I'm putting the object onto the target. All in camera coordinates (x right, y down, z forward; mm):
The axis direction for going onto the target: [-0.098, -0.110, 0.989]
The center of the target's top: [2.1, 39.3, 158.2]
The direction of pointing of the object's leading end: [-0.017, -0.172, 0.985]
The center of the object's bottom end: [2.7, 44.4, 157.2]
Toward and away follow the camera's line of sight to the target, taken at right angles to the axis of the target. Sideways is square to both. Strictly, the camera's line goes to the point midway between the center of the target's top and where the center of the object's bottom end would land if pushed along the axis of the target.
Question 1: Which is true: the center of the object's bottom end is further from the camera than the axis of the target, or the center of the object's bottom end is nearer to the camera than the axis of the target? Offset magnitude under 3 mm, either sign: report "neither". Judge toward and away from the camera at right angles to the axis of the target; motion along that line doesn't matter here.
Further
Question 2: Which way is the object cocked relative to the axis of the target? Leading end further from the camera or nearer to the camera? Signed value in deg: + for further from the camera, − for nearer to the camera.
-2.1
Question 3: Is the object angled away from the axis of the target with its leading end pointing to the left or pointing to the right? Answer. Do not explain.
Right
